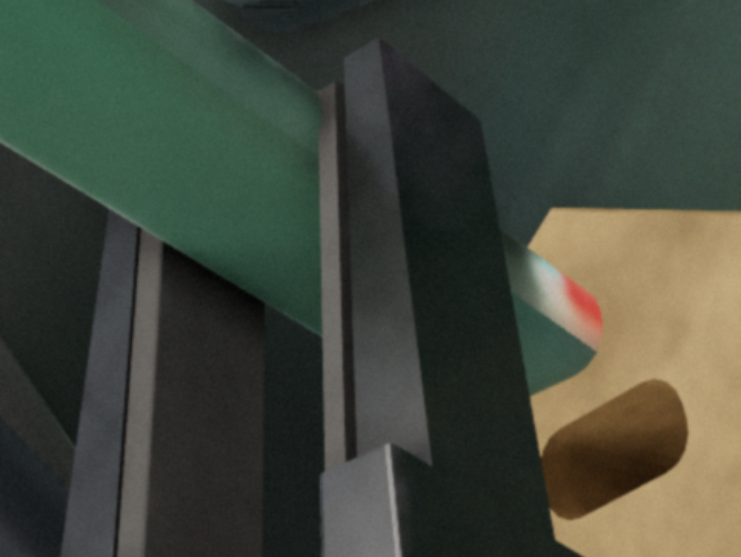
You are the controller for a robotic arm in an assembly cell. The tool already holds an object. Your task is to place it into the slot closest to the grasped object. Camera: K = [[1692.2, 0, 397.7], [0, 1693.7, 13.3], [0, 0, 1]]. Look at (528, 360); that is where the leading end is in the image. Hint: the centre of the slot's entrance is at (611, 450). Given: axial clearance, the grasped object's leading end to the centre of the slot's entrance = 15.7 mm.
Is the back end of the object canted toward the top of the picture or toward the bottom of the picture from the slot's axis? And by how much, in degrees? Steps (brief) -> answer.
Leading end at (528, 360)
50 mm back along its center line: (208, 146)
If it were straight, that would be at (150, 254)
The difference has a component of 118.4 px toward the top of the picture
At about 11.28 px/mm, that's 118.4 / 11.28 = 10.5 mm
Its back end leans asin(10.5 / 50) = 12° that way, so its leading end points toward the bottom of the picture
Final answer: 12° up

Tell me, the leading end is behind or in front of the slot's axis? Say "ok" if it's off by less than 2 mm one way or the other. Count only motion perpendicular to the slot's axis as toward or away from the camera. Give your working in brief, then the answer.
Leading end at (528, 360), slot at (611, 450)
Gap along the axis ≈ 15.7 mm
Pushed straight in, it lands at (622, 386)
Its miss has a component of 3.6 px away from the viewer
Scale that way ≈ 6.84 px/mm
Offset = 3.6 / 6.84 = 0.5 mm
Final answer: ok

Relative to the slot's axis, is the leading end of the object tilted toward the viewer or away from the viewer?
away
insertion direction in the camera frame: [0.72, 0.32, 0.62]
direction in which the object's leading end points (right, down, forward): [0.62, 0.51, 0.60]
